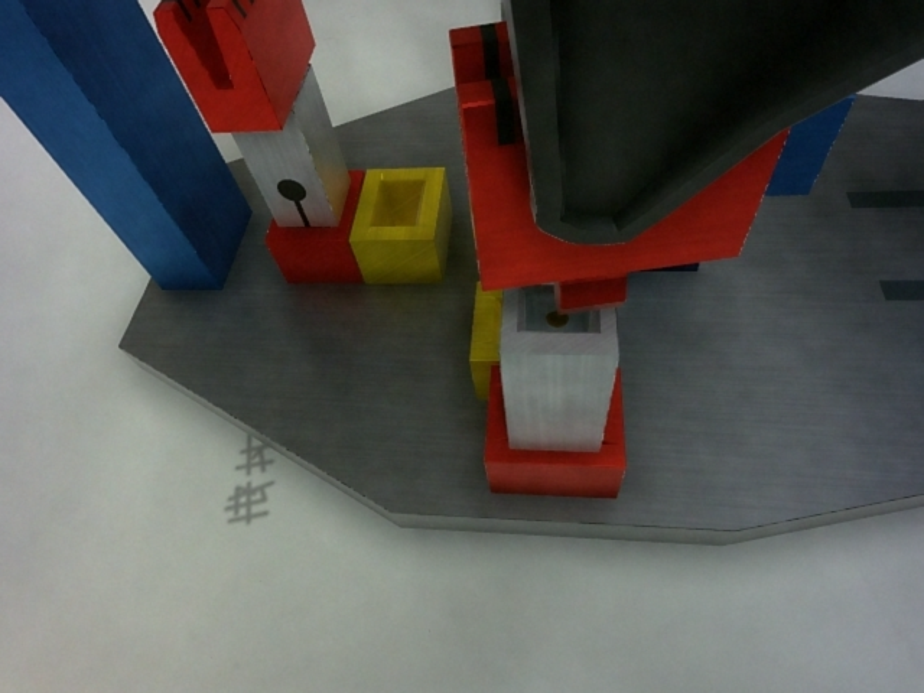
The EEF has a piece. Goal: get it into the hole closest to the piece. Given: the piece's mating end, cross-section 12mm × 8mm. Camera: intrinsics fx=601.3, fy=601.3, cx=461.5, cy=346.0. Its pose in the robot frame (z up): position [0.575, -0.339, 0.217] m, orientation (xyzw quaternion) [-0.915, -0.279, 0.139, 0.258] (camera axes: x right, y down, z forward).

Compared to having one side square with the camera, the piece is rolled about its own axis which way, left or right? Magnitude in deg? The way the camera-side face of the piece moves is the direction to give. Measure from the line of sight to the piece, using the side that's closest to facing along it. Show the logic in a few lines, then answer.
Across its lower end, its midline runs from [556, 307] to [618, 298]
Square to the camera, that would run from [555, 300] to [619, 306]
So it's rolled about 17° right
Final answer: Right, 17 degrees
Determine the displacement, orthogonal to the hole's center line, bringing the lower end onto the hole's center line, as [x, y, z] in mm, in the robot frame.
[-4.3, -3.5, 0.0]
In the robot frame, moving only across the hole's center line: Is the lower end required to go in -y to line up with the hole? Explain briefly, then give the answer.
Move right ≈ -5.4 mm, along [0.89, 0.45, 0.00]
Move away from the camera ≈ -1.2 mm, along [-0.45, 0.89, 0.00]
y: -5.4 × 0.45 + -1.2 × 0.89 = -3.5 mm
Final answer: Yes
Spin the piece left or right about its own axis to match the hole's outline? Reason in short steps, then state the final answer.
Across its lower end, its midline runs from [556, 307] to [618, 298]
Matched to the hole, that would run from [555, 302] to [619, 303]
So it's rolled about 11° right
Final answer: Left
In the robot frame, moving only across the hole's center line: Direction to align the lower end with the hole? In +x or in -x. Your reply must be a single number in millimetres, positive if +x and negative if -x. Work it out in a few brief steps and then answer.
Move right ≈ -5.4 mm, along [0.89, 0.45, 0.00]
Move away from the camera ≈ -1.2 mm, along [-0.45, 0.89, 0.00]
x: -5.4 × 0.89 + -1.2 × -0.45 = -4.3 mm
Final answer: -4.3
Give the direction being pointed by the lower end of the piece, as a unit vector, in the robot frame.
[0.00, -0.01, -1.00]
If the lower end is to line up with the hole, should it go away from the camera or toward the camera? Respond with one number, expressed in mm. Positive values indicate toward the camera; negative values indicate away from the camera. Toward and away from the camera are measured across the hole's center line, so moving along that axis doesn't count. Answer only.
+1.2
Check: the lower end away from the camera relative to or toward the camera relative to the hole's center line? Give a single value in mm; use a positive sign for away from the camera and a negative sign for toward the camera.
+1.2
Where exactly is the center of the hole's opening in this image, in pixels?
[558, 308]
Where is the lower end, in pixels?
[587, 303]
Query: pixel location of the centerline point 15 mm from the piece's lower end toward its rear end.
[593, 248]
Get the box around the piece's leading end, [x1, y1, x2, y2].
[553, 287, 622, 318]
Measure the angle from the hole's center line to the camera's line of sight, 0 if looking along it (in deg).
37 degrees
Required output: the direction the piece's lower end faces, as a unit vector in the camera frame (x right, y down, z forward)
[0.10, 0.56, 0.82]
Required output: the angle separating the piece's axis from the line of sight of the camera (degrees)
38 degrees
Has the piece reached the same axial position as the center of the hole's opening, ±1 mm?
Yes
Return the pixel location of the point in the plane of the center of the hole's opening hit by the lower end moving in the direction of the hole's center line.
[587, 304]
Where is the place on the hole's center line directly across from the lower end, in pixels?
[558, 306]
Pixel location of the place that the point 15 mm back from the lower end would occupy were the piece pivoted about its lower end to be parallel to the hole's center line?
[593, 249]
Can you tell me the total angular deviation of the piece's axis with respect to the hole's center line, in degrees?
1 degree
